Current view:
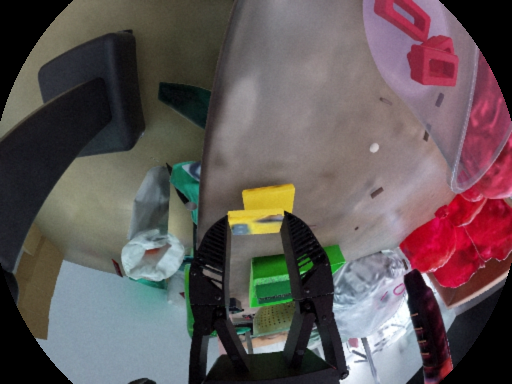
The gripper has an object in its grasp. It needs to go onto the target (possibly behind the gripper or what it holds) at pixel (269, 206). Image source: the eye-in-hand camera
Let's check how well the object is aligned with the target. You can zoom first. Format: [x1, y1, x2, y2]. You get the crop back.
[170, 150, 300, 280]
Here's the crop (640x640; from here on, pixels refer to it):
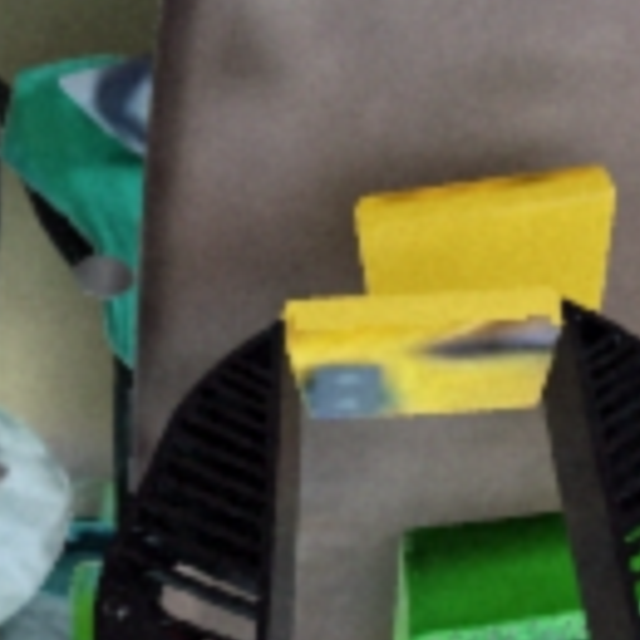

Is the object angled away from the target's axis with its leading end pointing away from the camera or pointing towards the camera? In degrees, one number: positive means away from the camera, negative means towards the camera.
-9

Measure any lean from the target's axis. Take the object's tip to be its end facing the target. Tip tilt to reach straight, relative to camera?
9° away from the camera.

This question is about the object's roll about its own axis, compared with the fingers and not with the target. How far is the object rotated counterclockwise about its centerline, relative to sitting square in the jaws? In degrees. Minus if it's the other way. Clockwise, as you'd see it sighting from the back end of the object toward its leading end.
0

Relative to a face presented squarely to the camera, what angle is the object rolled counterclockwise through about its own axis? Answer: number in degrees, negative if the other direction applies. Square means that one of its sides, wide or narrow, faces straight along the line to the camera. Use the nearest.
-2

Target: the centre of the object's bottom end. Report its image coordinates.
[421, 339]

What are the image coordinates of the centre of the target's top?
[491, 277]

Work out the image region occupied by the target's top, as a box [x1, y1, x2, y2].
[357, 190, 619, 352]

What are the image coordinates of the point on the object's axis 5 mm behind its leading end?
[423, 367]

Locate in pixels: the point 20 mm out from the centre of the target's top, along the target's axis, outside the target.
[516, 379]

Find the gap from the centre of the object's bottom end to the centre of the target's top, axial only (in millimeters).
7

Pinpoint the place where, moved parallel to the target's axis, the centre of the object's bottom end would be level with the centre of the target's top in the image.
[415, 303]

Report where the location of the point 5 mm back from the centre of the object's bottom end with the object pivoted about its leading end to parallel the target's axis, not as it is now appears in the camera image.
[425, 364]
